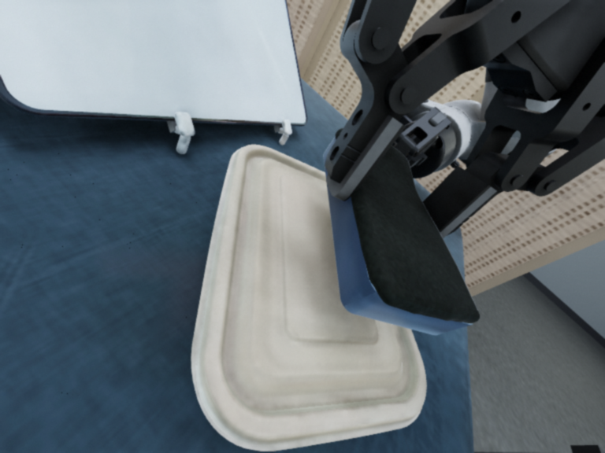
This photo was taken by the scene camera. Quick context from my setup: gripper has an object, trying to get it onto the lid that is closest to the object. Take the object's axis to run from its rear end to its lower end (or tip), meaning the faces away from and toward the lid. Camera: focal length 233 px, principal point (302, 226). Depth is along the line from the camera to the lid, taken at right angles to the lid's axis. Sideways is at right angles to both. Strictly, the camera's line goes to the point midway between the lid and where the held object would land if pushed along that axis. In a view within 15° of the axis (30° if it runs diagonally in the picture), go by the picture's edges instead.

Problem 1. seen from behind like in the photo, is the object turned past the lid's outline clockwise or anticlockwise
clockwise
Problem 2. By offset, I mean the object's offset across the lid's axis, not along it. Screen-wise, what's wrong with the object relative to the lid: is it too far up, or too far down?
It's too far down on the screen.
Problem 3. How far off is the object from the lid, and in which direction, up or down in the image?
11 mm down
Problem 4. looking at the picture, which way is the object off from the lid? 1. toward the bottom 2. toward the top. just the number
1
